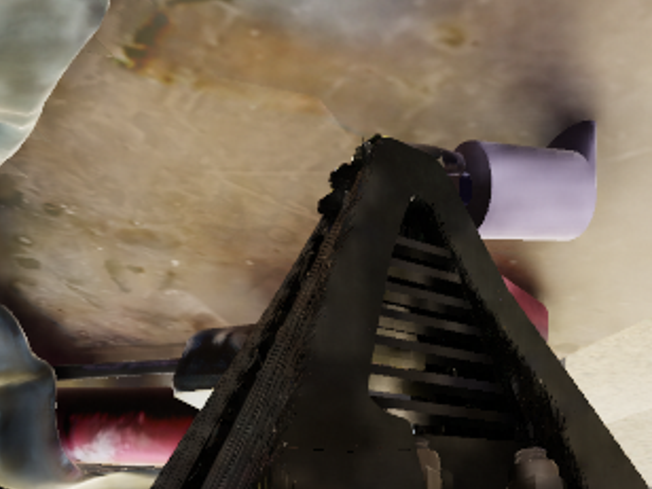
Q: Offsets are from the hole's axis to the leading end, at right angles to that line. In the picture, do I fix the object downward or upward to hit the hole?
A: Fix it downward in the picture.
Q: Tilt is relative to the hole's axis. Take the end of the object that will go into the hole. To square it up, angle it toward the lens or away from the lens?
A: Toward the lens
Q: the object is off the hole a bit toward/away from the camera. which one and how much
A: away, 1.5 mm
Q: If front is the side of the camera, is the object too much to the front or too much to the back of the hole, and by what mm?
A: Too much to the back, 1.5 mm.
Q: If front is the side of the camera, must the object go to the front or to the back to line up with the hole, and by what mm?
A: To the front, 1.5 mm.
